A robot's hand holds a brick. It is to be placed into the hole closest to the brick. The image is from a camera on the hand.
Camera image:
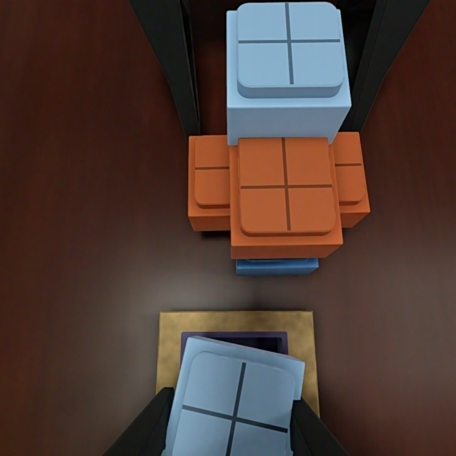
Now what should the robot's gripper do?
Turn the brick 12° counterclockwise, as seen from its rear end. Then guide it straight in.

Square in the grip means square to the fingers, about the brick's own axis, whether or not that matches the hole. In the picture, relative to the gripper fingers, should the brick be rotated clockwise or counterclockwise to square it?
It should be rotated counterclockwise.

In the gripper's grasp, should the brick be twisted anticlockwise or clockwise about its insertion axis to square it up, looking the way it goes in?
Anticlockwise

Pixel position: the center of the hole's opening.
x=234, y=388

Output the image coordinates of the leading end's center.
x=234, y=399

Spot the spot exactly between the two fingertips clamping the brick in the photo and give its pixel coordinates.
x=228, y=404

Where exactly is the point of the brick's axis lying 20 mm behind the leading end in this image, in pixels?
x=234, y=414

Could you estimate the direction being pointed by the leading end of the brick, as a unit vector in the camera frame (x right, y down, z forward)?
[0.02, 0.28, 0.96]

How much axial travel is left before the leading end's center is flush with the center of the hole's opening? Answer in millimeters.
Unclear from nearly end-on: roughly 5 to 20 mm. A side view would help.

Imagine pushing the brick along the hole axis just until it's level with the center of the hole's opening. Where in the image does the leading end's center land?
x=233, y=389
